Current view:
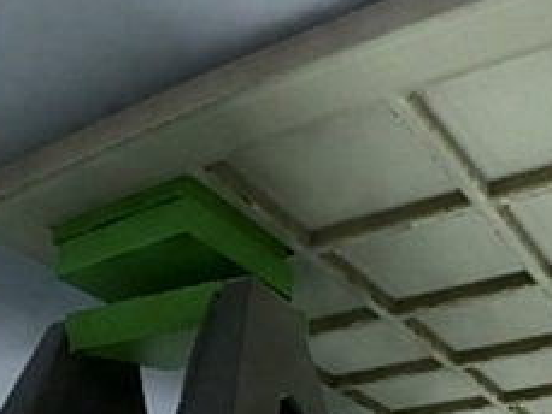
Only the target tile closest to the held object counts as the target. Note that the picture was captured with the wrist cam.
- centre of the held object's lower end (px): (189, 312)
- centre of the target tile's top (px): (174, 289)
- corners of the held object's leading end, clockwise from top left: (63, 314), (221, 278), (307, 312), (165, 339)
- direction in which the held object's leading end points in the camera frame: [-0.07, -0.98, 0.17]
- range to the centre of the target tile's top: 12.9 cm
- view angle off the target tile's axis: 65 deg
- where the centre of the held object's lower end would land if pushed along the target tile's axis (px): (191, 285)
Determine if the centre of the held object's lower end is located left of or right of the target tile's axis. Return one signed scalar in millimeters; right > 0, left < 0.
2.4
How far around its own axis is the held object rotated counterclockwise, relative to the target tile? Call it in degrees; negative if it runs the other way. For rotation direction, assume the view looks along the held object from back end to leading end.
-7
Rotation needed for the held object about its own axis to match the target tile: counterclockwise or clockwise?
counterclockwise
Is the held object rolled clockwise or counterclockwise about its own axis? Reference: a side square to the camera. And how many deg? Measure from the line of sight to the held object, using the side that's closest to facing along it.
counterclockwise, 32 deg
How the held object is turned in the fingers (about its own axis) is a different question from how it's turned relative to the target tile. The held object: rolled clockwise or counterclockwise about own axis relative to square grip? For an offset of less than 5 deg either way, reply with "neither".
neither
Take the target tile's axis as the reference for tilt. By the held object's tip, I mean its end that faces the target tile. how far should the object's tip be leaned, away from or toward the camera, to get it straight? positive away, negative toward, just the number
+10°
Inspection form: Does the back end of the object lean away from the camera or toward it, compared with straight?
The back end leans 10° away from the camera.
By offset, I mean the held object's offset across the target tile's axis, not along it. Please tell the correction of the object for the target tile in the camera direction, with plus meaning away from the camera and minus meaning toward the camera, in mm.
+1.6 mm
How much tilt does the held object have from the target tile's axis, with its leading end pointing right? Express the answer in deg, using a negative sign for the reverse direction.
-7
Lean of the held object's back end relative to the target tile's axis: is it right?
yes
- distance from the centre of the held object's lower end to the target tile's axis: 2.9 mm
